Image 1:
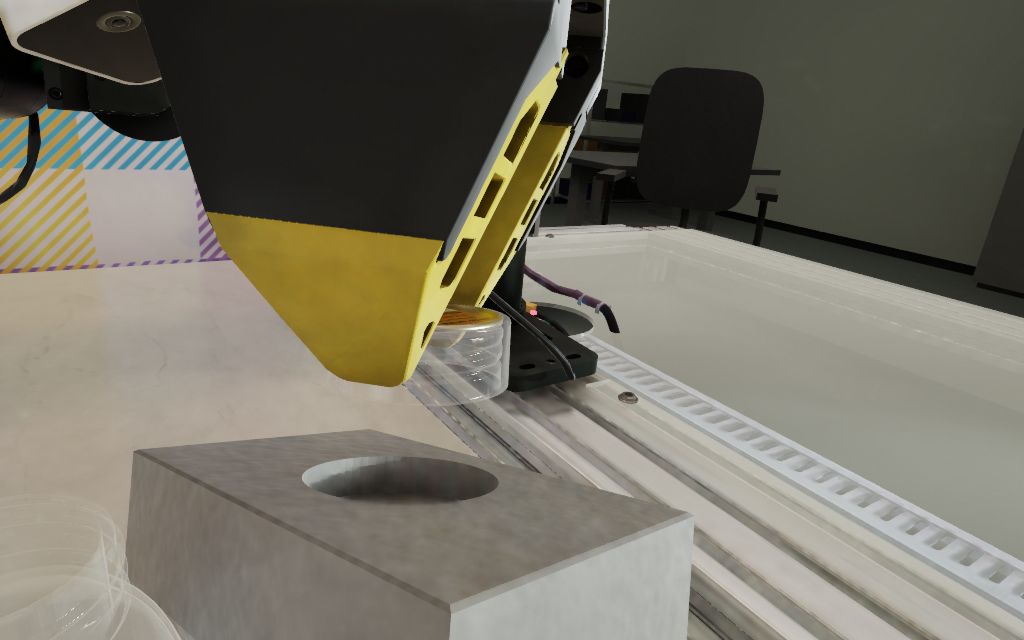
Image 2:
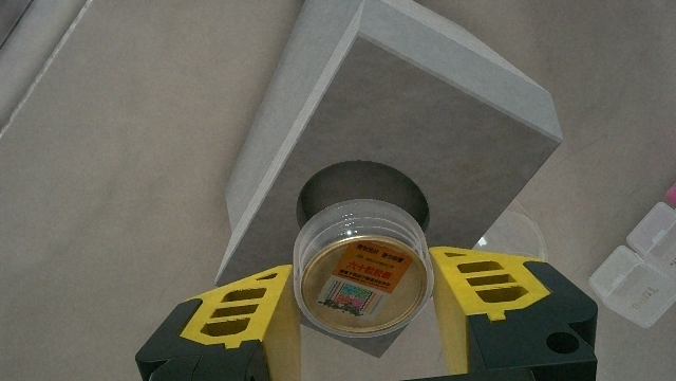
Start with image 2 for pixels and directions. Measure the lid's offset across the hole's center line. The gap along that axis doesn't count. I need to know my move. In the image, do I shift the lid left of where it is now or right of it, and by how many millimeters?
Left of it, 1 mm

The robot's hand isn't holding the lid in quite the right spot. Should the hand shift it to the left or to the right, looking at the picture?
It should shift it to the left.

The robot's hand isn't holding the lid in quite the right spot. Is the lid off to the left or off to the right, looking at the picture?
It's off to the right.

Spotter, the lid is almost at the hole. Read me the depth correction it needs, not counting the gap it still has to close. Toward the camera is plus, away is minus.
-3 mm

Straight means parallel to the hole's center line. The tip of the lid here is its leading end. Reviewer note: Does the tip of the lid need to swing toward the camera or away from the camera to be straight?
The tip needs to swing 2.7° toward the camera.

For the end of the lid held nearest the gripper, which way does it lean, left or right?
right

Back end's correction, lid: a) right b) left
b

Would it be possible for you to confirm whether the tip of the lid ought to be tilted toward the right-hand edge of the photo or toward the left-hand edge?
It ought to be tilted toward the right-hand edge.
